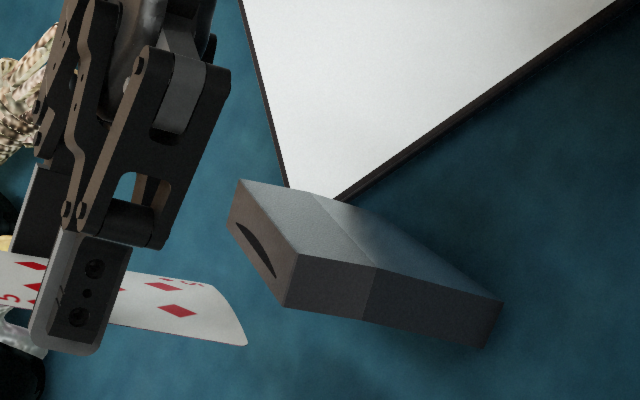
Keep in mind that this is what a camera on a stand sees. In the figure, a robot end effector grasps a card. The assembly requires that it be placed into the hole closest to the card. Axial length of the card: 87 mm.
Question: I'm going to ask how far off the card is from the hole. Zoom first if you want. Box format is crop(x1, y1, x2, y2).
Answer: crop(0, 10, 390, 400)
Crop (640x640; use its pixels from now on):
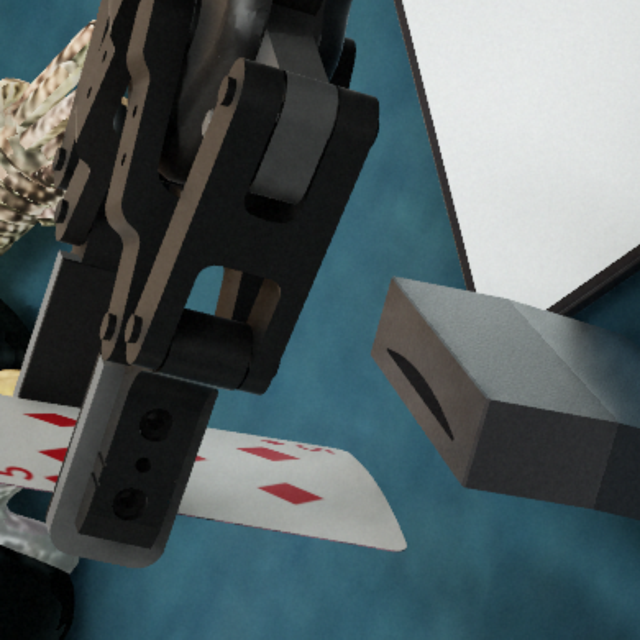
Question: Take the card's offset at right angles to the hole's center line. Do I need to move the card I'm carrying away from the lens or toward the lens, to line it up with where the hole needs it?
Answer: I need to move it away from the lens.
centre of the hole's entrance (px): (420, 385)
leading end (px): (377, 493)
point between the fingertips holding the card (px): (83, 472)
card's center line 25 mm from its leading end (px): (261, 474)
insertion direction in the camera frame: [0.92, 0.18, 0.35]
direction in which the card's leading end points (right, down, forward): [0.92, 0.18, 0.36]
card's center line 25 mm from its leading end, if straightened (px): (260, 474)
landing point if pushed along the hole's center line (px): (409, 498)
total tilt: 1°
